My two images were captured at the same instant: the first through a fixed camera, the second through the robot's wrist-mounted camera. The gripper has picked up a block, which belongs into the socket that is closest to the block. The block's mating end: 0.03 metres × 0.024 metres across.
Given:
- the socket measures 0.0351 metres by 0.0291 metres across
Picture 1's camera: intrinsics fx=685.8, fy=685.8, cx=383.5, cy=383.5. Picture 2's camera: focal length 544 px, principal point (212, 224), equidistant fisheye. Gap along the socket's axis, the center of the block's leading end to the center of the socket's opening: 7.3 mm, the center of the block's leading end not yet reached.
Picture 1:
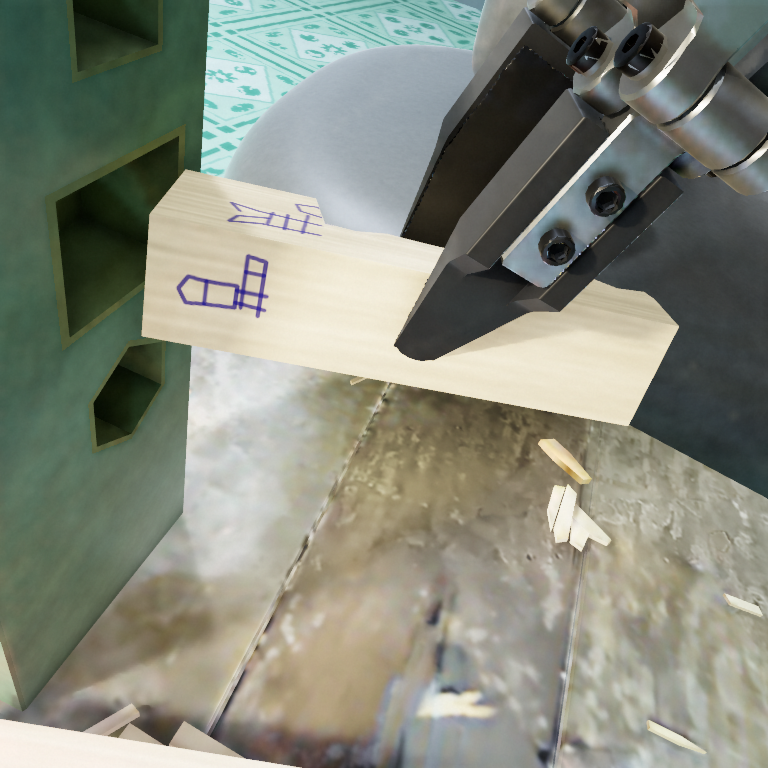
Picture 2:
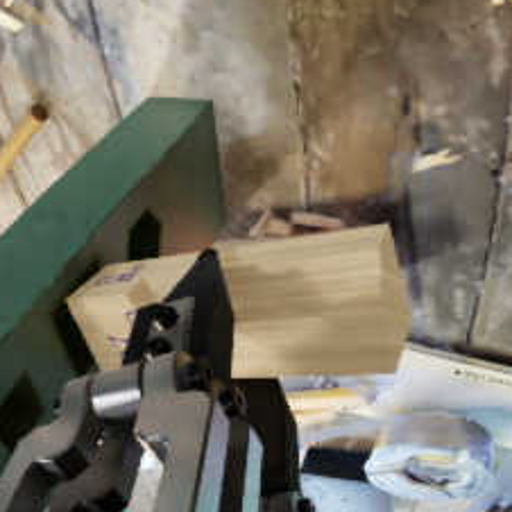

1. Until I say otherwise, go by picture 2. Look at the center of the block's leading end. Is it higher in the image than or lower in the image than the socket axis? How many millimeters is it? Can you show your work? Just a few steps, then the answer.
Leading end at (105, 318), socket at (88, 320)
Gap along the axis ≈ 7.3 mm
Pushed straight in, it lands at (88, 314)
Its miss has a component of 6.5 px up in the image
Scale that way ≈ 2.8 px/mm
Offset = 6.5 / 2.8 = 2.3 mm
=> 2.3 mm higher
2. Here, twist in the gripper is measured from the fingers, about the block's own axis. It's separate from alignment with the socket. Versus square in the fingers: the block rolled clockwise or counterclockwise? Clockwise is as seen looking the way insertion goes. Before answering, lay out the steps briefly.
Across its leading end, its midline runs from (87, 281) to (122, 354)
Square in the fingers, that would run from (82, 286) to (126, 348)
So it's rolled about 11° clockwise
=> clockwise
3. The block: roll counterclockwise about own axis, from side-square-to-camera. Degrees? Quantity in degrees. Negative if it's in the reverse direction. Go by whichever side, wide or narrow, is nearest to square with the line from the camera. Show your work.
Across its leading end, its midline runs from (87, 281) to (122, 354)
Square to the camera, that would run from (102, 276) to (107, 361)
So it's rolled about 30° counterclockwise
=> 30
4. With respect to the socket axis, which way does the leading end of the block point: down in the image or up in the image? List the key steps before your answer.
Leading end at (105, 318)
50 mm back along its center line: (226, 311)
If it were straight, that would be at (240, 353)
The difference has a component of 36.1 px up in the image
At about 3.29 px/mm, that's 36.1 / 3.29 = 11.0 mm
Its rear end leans asin(11.0 / 50) = 13° that way, so its leading end points down in the image
=> down
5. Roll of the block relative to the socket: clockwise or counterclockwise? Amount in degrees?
12° clockwise
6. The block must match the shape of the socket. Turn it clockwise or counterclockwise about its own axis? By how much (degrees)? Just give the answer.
12° counterclockwise
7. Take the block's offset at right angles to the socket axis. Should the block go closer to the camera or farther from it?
Farther
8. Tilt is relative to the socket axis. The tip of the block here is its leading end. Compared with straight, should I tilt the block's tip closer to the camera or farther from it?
Closer to the camera.
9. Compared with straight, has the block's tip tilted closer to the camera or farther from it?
Farther from the camera.
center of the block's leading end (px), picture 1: (164, 248)
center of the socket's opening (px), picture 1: (125, 234)
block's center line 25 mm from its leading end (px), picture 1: (289, 274)
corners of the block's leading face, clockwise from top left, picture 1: (185, 169), (176, 274), (141, 336), (149, 214)
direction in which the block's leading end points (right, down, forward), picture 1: [-0.97, -0.18, -0.16]
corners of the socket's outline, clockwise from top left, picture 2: (96, 257), (118, 325), (80, 380), (50, 314)
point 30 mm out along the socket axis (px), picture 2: (162, 341)
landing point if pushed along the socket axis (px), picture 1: (132, 234)
